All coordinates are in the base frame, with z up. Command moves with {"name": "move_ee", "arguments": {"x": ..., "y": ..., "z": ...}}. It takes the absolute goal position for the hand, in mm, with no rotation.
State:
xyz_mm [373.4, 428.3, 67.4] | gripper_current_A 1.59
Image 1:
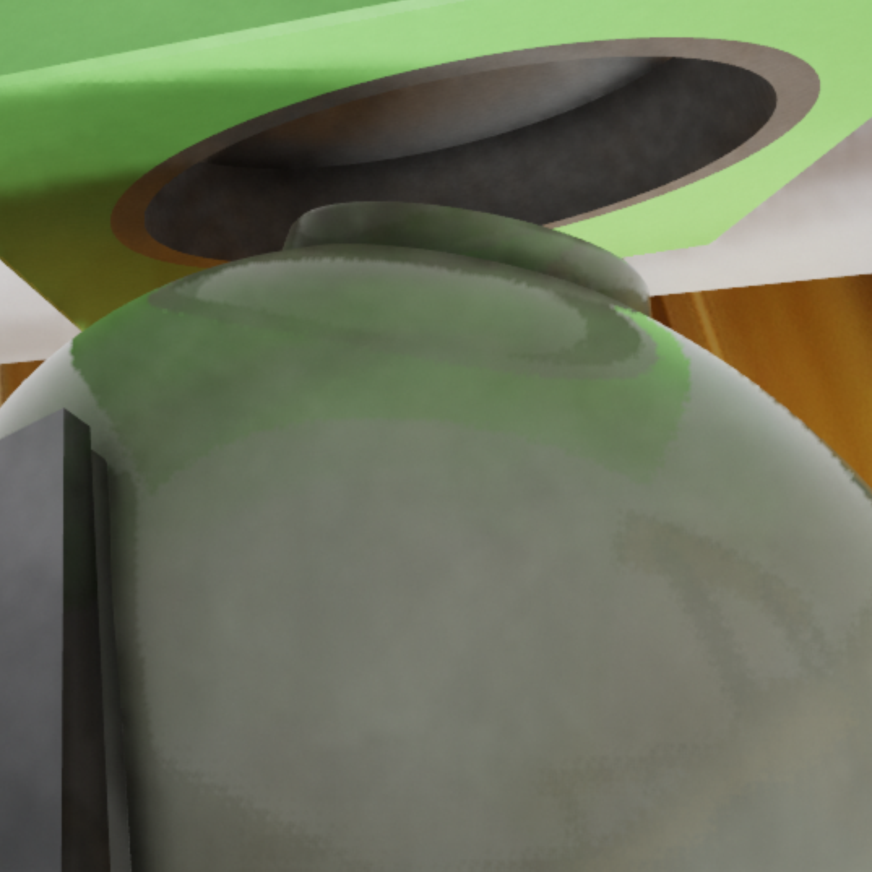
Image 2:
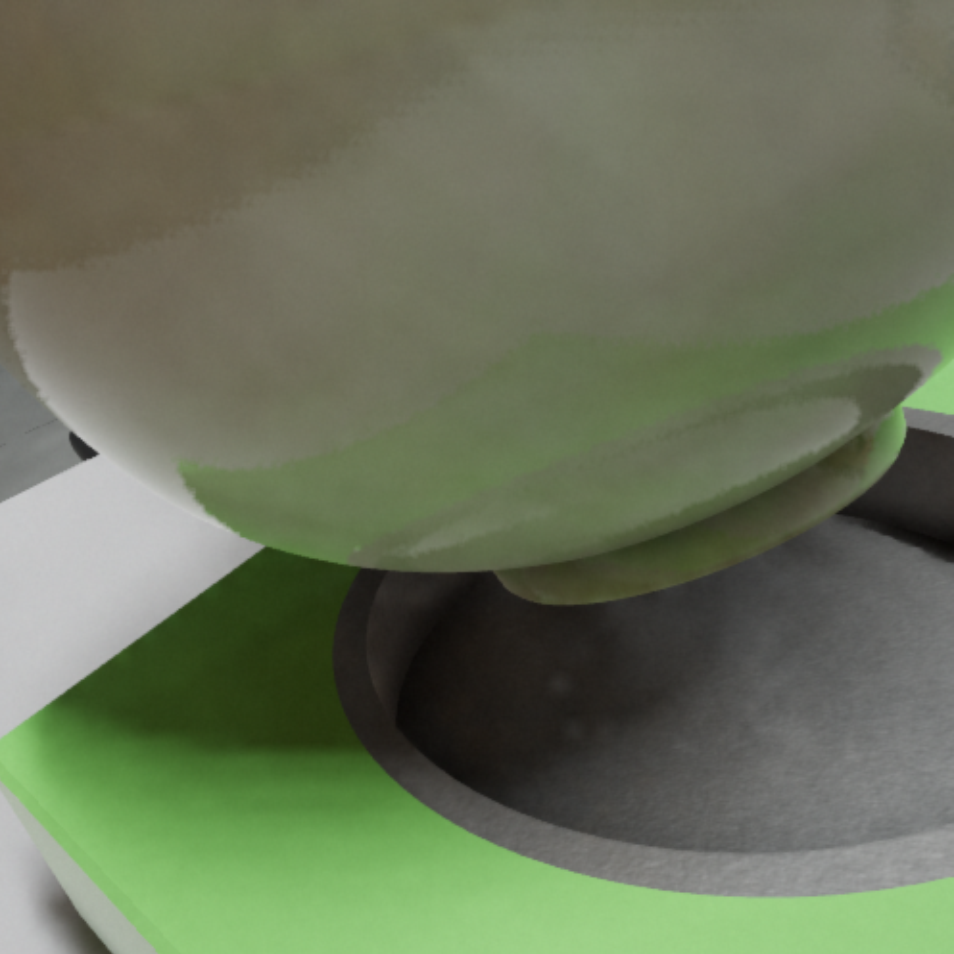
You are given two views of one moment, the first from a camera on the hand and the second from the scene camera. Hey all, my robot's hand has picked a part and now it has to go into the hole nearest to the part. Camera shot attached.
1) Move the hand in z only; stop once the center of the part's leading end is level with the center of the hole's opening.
{"name": "move_ee", "arguments": {"x": 373.4, "y": 428.3, "z": 57.7}}
